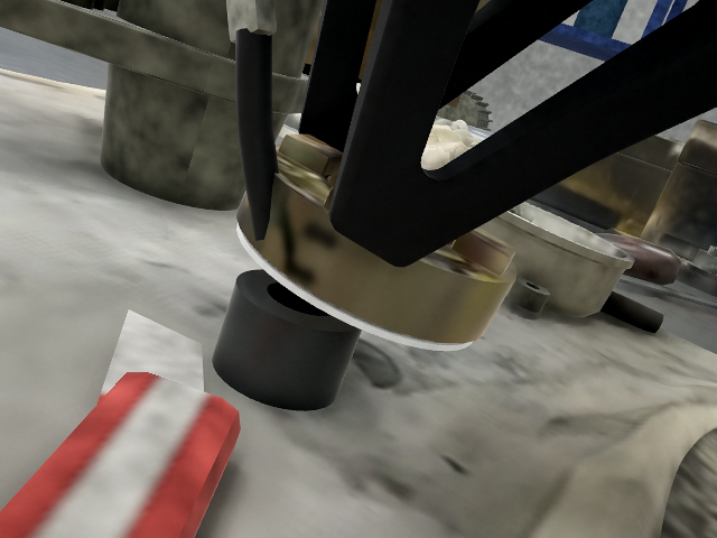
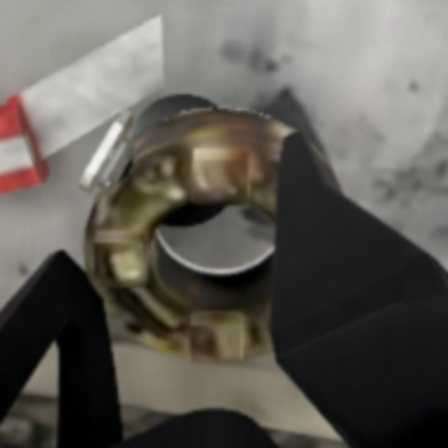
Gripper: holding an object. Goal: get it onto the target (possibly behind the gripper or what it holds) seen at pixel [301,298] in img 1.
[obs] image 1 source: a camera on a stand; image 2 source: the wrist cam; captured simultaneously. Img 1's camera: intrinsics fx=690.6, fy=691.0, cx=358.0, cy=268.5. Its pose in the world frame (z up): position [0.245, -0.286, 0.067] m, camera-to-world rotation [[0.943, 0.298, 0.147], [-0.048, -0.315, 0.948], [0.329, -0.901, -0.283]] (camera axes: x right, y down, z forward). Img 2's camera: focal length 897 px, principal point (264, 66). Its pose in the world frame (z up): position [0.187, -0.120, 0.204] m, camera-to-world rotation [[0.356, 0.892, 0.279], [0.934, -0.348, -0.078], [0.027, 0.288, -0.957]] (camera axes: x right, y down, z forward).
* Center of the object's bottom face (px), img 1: (359, 274)
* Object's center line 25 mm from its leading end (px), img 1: (415, 161)
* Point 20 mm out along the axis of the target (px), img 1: (334, 202)
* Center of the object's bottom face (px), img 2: (219, 215)
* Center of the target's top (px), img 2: (179, 174)
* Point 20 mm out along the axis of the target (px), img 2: (172, 214)
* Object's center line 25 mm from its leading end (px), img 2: (217, 287)
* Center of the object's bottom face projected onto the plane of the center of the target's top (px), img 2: (220, 203)
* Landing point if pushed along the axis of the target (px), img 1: (349, 302)

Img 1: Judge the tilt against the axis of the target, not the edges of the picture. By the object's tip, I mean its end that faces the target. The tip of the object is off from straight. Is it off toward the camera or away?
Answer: away

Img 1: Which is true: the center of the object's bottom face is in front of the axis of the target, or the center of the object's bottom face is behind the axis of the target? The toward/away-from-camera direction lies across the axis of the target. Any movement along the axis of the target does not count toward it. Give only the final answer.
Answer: Behind

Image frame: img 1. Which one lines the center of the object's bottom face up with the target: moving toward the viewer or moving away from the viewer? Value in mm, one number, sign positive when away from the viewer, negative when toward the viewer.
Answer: -7.1

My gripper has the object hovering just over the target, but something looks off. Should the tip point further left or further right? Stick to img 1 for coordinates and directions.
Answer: Further right.

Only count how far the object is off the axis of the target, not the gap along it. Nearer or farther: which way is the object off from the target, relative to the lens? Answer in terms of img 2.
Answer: Farther
